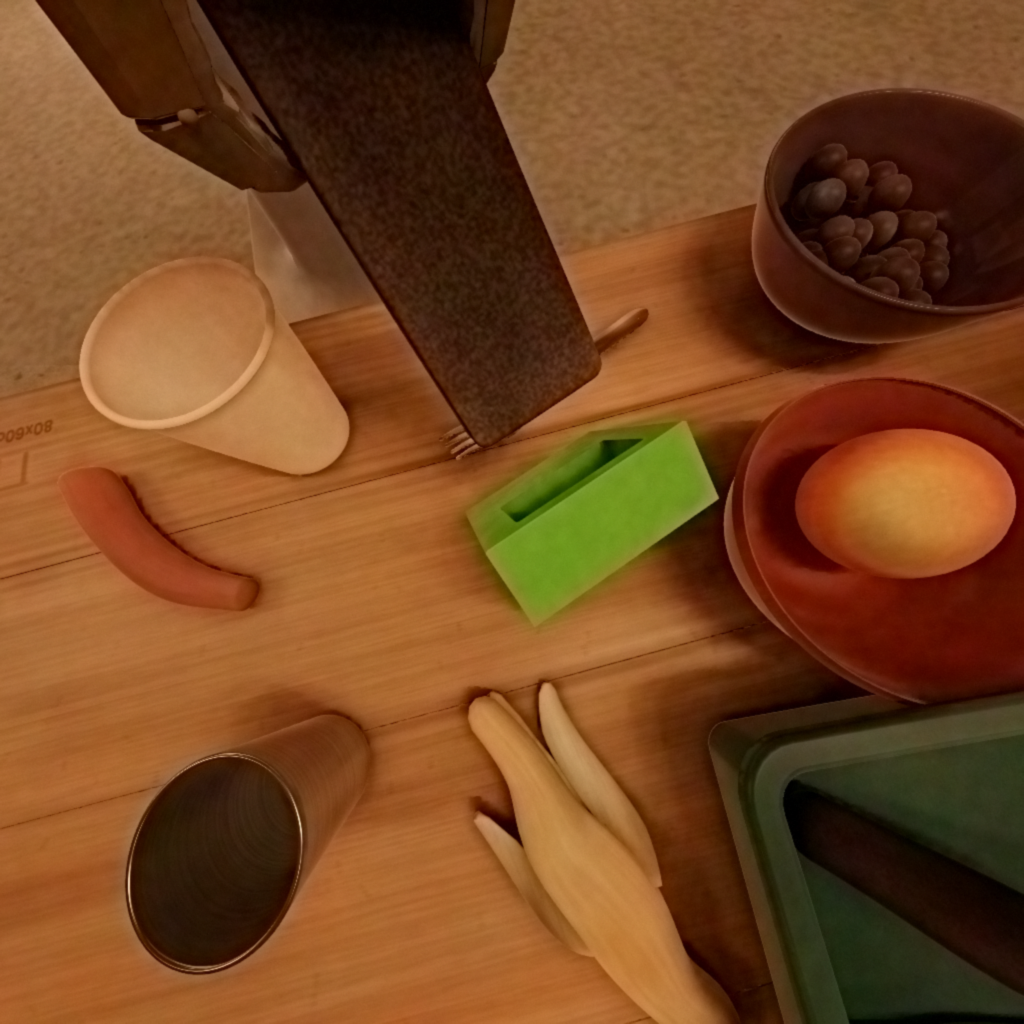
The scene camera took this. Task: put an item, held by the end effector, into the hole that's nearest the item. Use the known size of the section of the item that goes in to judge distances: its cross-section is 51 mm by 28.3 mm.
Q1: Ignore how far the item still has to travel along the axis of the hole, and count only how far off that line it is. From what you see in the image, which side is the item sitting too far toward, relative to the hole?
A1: The right

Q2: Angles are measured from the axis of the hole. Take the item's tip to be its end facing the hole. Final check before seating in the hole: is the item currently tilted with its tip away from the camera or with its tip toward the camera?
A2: It is tilted with its tip 7.4° away from the camera.
